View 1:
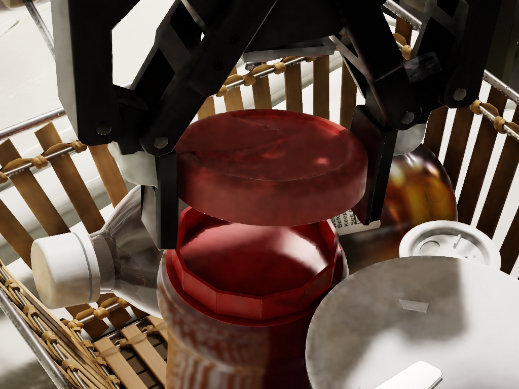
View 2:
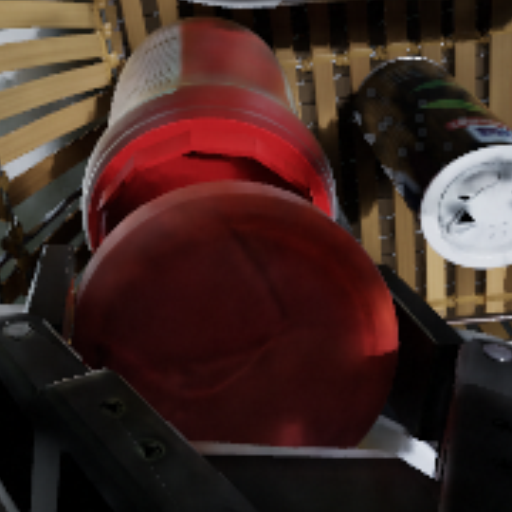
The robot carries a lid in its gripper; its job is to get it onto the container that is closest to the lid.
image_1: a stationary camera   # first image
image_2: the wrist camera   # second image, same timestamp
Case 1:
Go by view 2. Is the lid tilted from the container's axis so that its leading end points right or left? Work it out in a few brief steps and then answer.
Leading end at (225, 327)
10 mm back along its center line: (233, 350)
If it were straight, that would be at (227, 360)
The difference has a component of 7.0 px right
At about 5.07 px/mm, that's 7.0 / 5.07 = 1.4 mm
Its rear end leans asin(1.4 / 10) = 8° that way, so its leading end points left
Answer: left
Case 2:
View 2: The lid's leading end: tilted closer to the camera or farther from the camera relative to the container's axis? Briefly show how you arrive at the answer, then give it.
Leading end at (225, 327)
10 mm back along its center line: (233, 350)
If it were straight, that would be at (227, 360)
The difference has a component of 9.1 px closer to the camera
At about 3.97 px/mm, that's 9.1 / 3.97 = 2.3 mm
Its rear end leans asin(2.3 / 10) = 13° that way, so its leading end points farther from the camera
Answer: farther
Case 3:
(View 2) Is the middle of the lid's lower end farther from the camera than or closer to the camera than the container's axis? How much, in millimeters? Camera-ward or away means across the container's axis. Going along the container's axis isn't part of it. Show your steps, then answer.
View 2: leading end at (225, 327), container at (207, 252)
View 1: leading end at (267, 181), container at (255, 237)
Let g be the gap along the axis, d the offset away from view 2's camera, and s the offset to the right in view 2
s ≈ 2.9 mm
In view 2 it looks 16.1 mm out along the axis: 0.54 g + 0.84 d - 0.01 s = 16.1
In view 1 it looks 19.0 mm out along the axis: 0.72 g - 0.6 d + 0.35 s = 19.0
Solving: g = 26.7 mm, d = 2.0 mm
Answer: 2.0 mm farther
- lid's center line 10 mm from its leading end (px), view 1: (269, 153)
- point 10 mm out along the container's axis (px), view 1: (256, 216)
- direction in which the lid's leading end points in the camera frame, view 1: [-0.03, 0.89, 0.45]
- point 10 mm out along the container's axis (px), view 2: (208, 275)
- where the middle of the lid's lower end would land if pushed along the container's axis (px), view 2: (220, 258)
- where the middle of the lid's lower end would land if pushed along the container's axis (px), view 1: (265, 238)
